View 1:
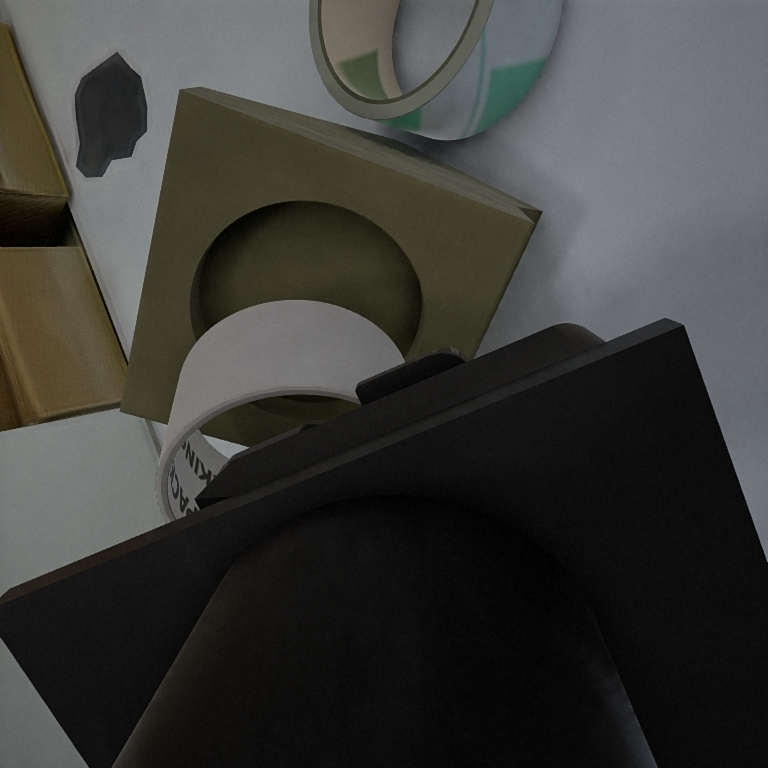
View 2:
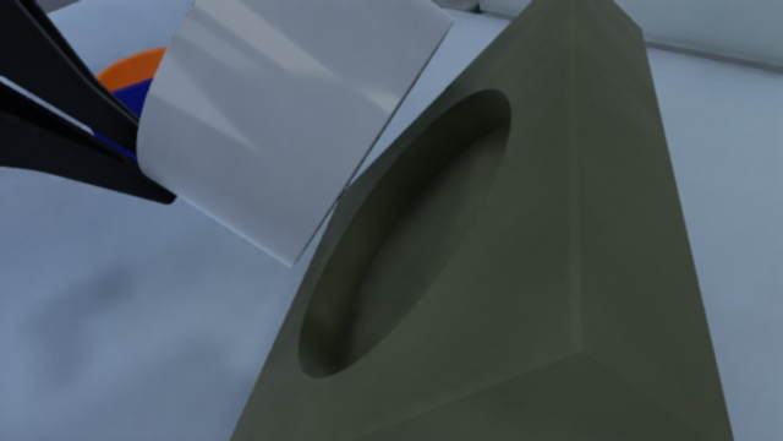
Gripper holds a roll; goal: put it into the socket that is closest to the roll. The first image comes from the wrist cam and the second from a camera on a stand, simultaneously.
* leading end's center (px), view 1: [297, 400]
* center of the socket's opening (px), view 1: [308, 320]
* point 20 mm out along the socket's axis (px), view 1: [303, 342]
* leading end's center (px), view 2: [372, 147]
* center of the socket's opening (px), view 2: [392, 224]
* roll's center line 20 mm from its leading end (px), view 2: [314, 108]
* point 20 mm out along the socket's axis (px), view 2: [327, 180]
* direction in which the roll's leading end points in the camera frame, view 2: [0.83, 0.55, 0.10]
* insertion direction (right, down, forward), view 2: [0.79, 0.55, 0.28]
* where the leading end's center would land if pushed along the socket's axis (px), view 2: [403, 170]
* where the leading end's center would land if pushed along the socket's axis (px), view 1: [300, 385]

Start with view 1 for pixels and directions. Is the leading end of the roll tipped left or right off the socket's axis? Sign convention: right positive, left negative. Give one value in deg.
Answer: -7

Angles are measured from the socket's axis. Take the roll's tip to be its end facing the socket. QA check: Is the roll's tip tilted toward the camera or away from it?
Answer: The tip is tilted 7° toward the camera.

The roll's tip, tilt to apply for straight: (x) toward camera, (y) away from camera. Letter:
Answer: y

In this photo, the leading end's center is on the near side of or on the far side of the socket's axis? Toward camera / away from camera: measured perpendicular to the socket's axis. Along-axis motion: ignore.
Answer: far side
